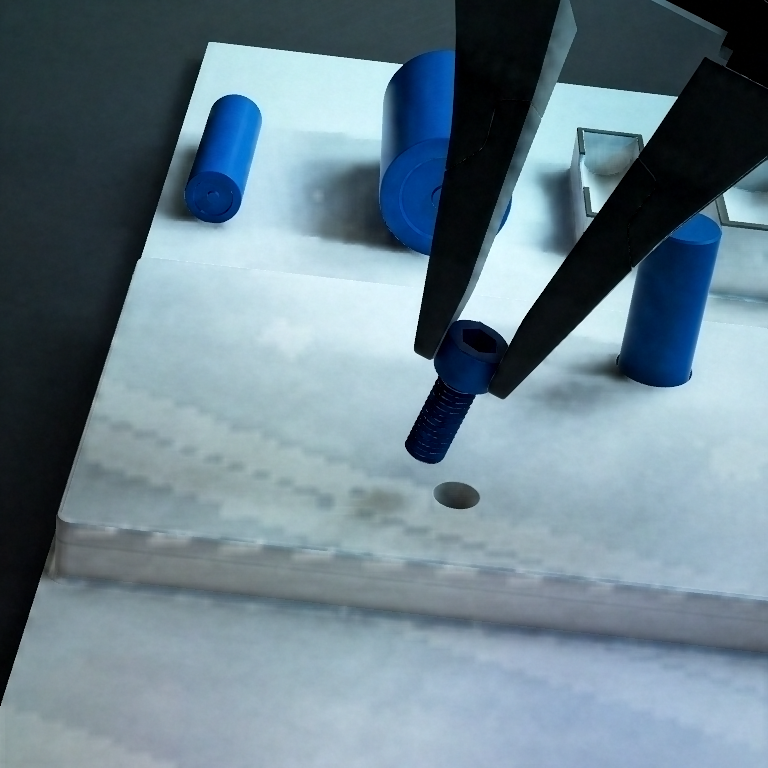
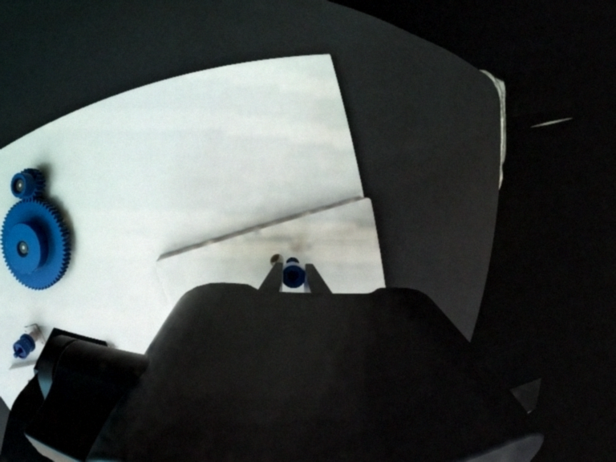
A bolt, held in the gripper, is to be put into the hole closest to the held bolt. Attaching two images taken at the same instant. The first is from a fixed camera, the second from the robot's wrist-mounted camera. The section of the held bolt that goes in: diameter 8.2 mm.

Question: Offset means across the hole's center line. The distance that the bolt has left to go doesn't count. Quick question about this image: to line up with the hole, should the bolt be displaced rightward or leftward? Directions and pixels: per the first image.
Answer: It should be displaced rightward.
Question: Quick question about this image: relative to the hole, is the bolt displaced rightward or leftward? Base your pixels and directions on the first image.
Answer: It's displaced leftward.
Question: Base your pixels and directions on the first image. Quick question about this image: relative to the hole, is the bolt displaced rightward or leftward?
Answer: It's displaced leftward.
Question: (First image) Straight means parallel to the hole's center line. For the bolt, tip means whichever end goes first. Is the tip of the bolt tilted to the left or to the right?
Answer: The tip is tilted to the left.
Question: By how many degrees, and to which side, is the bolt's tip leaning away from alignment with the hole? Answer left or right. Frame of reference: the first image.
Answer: 15 degrees, left
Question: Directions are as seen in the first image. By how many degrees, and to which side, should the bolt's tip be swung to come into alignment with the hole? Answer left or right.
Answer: 15 degrees, right
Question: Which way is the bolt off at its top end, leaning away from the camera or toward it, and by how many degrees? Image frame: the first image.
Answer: Toward the camera, 4°
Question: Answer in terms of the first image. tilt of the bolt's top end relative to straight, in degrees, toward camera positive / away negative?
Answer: +4°
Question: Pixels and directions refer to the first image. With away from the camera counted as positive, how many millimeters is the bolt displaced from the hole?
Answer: 1.7 mm
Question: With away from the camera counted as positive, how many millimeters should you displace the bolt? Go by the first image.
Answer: -1.7 mm
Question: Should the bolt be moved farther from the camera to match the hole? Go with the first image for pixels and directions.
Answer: No
